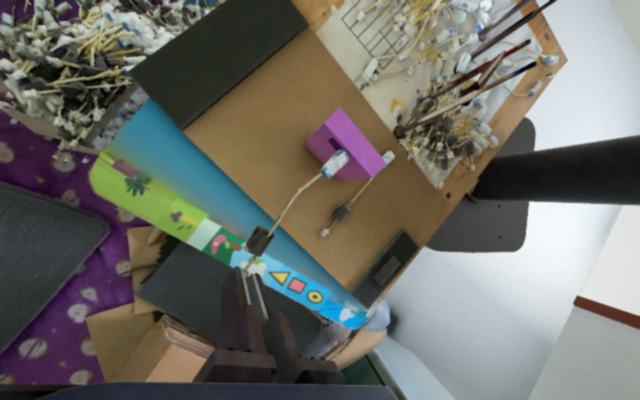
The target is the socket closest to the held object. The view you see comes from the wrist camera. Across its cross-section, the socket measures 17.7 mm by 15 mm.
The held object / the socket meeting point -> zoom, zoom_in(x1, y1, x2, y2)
zoom_in(300, 110, 400, 210)
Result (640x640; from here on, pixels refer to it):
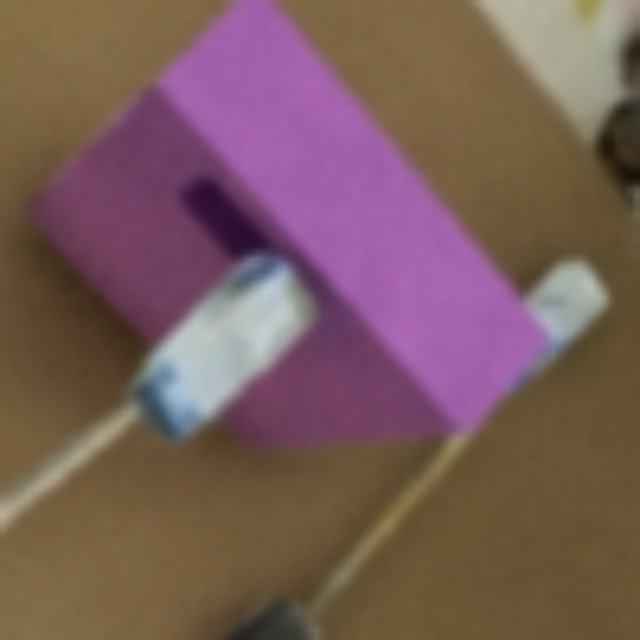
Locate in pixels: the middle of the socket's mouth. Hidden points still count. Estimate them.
(230, 229)
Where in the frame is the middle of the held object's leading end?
(284, 281)
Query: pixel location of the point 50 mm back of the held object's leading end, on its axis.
(56, 533)
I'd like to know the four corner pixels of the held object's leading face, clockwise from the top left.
(246, 253), (277, 249), (324, 310), (291, 311)
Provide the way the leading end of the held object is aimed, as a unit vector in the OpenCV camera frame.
[0.66, -0.74, 0.16]
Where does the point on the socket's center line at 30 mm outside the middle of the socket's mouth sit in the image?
(95, 372)
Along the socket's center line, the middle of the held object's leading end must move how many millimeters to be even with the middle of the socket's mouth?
2 mm
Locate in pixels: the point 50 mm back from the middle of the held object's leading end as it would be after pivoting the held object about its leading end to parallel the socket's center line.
(53, 531)
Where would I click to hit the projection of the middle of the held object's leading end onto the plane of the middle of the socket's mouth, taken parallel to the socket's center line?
(293, 271)
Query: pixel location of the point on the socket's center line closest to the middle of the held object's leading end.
(221, 238)
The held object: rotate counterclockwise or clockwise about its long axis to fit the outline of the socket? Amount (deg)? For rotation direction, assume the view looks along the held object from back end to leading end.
Unclear from this view: somewhere between 9 degrees clockwise and 28 degrees counterclockwise. A closer look or another angle would help.
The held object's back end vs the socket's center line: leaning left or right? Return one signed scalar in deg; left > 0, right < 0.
0
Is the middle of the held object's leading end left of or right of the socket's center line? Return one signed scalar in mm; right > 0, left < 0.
11
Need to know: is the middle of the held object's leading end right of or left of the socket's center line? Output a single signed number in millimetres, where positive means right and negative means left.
11
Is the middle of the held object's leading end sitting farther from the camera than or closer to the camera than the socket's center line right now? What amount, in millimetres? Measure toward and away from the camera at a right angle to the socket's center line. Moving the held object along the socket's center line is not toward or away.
Unclear from this view: somewhere between 13 mm closer and 2 mm closer. I'd look again from closer, or from another side.
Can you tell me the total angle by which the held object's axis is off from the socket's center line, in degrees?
1 degree
